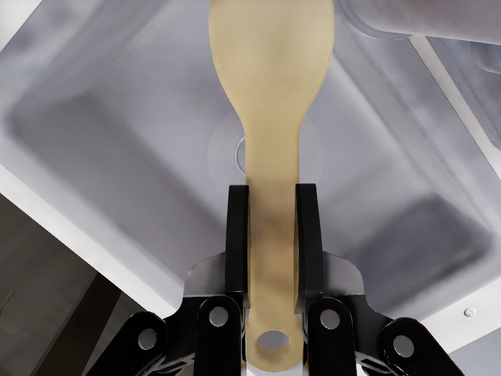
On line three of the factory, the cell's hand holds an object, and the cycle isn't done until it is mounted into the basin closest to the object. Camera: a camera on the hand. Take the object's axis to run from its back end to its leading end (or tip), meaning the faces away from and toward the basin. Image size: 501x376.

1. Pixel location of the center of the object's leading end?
(270, 181)
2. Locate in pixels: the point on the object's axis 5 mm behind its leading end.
(270, 184)
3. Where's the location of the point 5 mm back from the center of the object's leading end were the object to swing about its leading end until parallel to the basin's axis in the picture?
(270, 186)
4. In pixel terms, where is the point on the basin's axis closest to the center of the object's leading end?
(268, 240)
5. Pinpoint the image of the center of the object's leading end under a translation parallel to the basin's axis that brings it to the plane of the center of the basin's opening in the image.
(267, 142)
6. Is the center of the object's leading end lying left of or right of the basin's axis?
Right
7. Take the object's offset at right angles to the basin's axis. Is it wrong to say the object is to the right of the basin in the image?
No
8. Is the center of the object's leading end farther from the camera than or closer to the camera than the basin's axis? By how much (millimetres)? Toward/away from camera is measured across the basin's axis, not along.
25.7 mm closer
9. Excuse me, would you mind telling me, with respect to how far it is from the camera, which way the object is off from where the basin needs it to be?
Too near the camera
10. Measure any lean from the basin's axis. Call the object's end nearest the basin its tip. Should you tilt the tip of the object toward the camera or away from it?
toward
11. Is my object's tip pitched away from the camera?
Yes.
